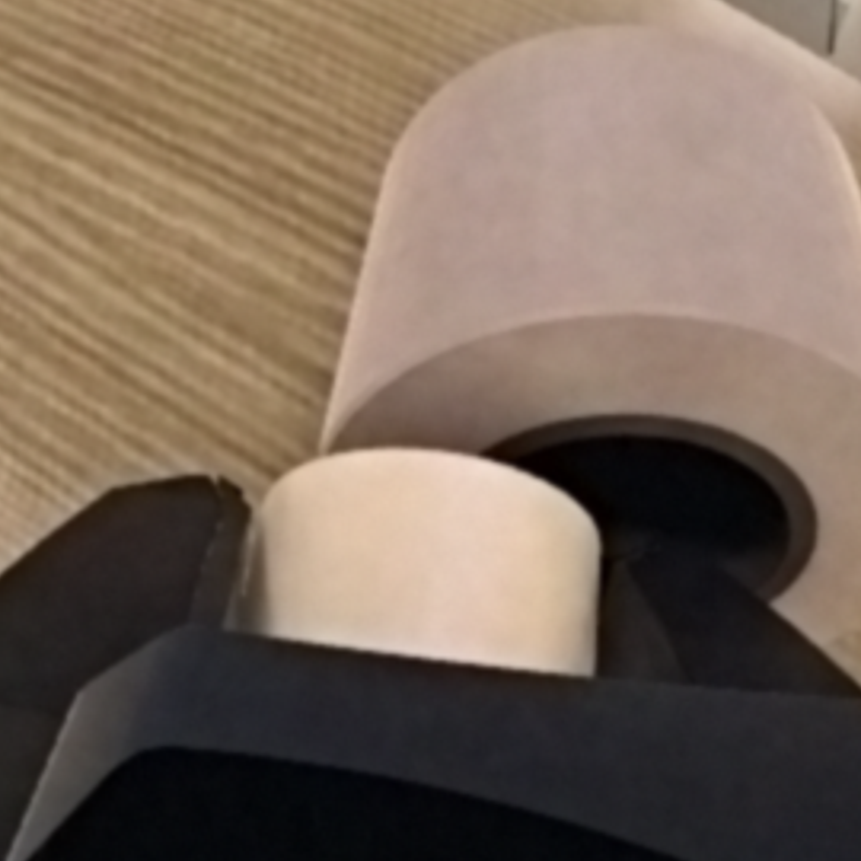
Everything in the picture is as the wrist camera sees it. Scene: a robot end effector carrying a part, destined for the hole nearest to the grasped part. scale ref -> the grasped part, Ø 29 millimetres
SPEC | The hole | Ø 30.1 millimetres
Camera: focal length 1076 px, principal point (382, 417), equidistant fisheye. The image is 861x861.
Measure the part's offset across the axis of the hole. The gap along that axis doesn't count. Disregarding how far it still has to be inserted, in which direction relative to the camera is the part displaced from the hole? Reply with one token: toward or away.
toward
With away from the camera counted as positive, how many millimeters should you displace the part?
4.4 mm
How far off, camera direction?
4.4 mm too close to the camera.
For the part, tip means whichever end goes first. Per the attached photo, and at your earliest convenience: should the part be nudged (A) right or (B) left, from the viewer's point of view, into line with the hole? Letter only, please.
A
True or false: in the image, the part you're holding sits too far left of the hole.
True
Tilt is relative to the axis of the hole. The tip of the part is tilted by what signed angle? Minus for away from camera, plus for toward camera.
+9.2°
